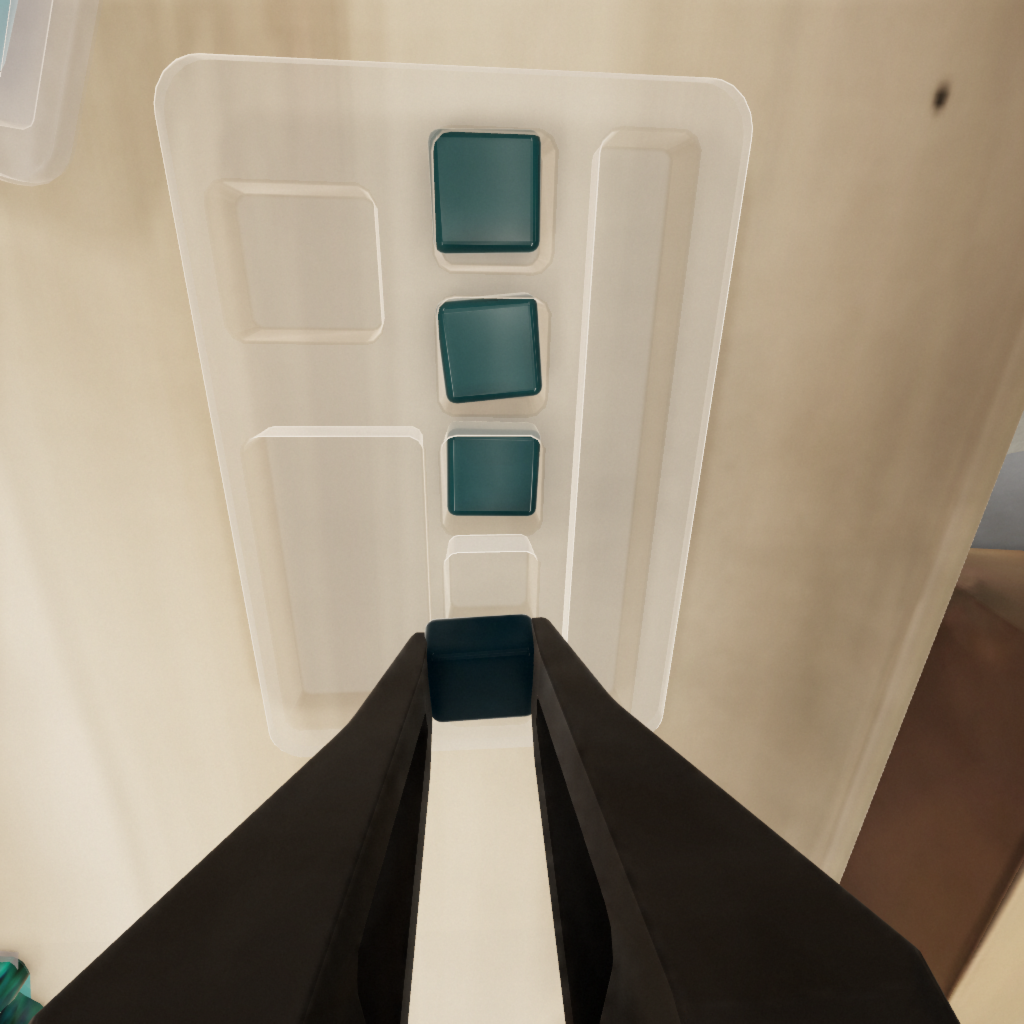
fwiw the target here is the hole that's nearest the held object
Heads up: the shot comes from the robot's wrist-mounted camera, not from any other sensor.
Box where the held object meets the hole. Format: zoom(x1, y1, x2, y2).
zoom(340, 510, 610, 780)
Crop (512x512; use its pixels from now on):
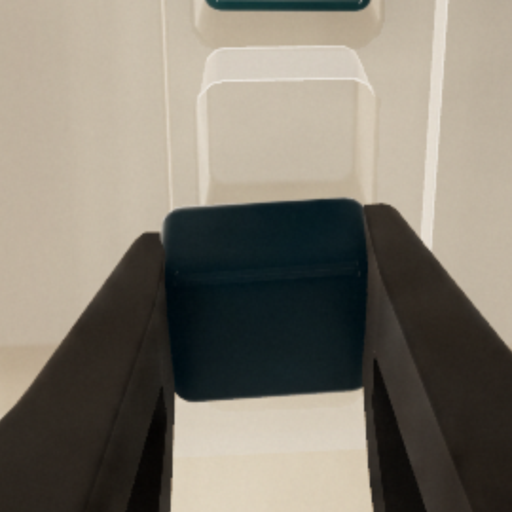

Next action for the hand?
Swing the held object's rear end 11 deg closer to the camera, pivoting on its leading end. Roll it 3 deg clockwise, as seen from its rear end. Shift the held object 3 mm right and 3 mm farther from the camera. Then guide it straight in.

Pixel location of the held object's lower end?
(267, 263)

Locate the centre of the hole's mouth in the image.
(287, 164)

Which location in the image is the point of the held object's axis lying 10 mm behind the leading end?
(270, 341)

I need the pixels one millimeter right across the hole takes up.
8.0

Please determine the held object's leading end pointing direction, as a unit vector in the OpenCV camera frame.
[-0.08, -0.57, 0.82]

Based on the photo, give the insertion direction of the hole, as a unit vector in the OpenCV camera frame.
[-0.08, -0.40, 0.91]

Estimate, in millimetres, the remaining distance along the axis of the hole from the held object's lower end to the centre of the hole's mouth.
24 mm

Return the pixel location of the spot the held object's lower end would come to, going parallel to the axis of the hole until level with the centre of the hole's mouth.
(260, 146)

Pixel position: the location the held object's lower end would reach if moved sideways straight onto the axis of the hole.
(298, 282)
